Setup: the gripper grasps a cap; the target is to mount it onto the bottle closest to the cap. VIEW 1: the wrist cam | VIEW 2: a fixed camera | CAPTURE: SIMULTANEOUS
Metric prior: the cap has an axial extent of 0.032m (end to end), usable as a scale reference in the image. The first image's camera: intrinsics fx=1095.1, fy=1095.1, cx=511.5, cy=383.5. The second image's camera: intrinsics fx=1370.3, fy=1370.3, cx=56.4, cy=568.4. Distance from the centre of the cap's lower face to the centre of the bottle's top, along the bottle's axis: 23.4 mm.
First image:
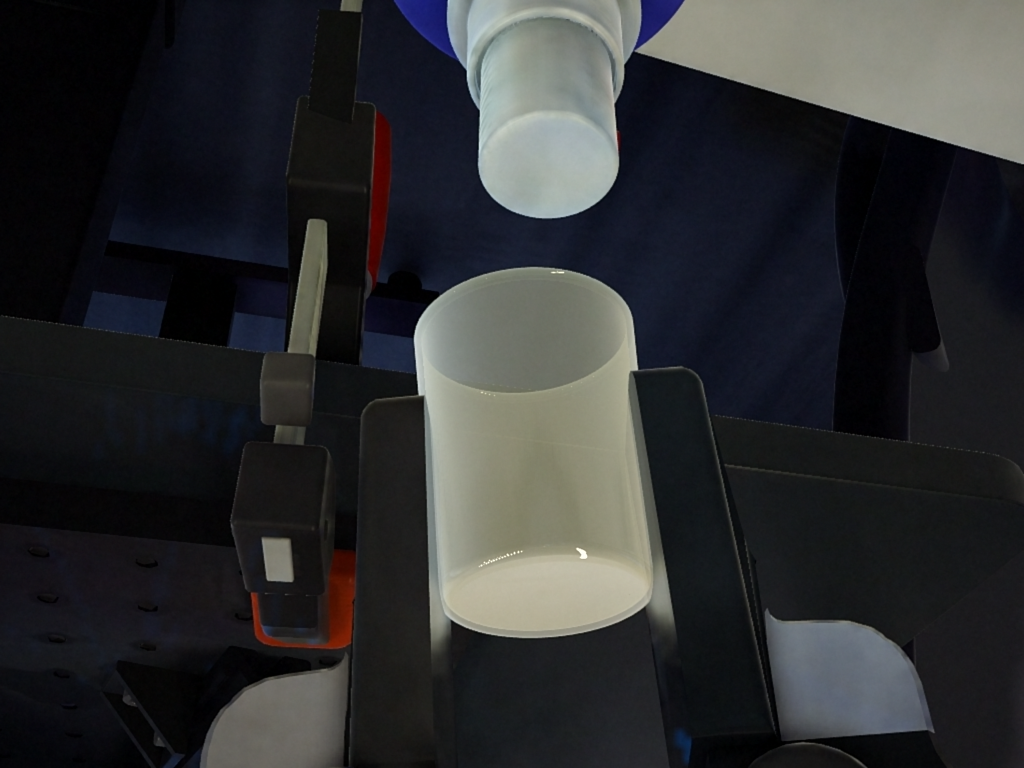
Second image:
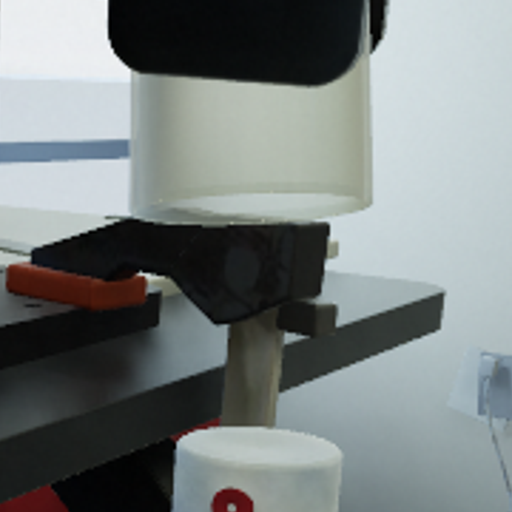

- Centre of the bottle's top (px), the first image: (548, 169)
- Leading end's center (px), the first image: (523, 336)
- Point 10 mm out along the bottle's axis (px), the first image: (551, 227)
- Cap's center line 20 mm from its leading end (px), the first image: (538, 495)
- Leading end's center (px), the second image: (249, 207)
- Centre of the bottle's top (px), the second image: (259, 443)
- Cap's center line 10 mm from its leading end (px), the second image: (249, 104)
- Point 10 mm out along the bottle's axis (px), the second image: (268, 348)
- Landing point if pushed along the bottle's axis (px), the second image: (230, 432)
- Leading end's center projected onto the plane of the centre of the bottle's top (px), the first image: (521, 193)

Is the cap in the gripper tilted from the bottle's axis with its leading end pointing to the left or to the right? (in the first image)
Left

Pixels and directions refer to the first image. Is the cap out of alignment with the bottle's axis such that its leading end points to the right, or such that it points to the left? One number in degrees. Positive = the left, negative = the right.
3

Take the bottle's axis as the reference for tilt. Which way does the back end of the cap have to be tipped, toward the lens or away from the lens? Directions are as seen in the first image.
Toward the lens

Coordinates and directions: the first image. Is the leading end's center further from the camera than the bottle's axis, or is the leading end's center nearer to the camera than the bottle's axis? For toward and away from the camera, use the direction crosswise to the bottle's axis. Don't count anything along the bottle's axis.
Further

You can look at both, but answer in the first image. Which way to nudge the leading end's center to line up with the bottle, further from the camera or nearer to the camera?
Nearer

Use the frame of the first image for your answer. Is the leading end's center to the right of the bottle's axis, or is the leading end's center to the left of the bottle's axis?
Left

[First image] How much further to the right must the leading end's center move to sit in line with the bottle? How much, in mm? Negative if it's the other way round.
4
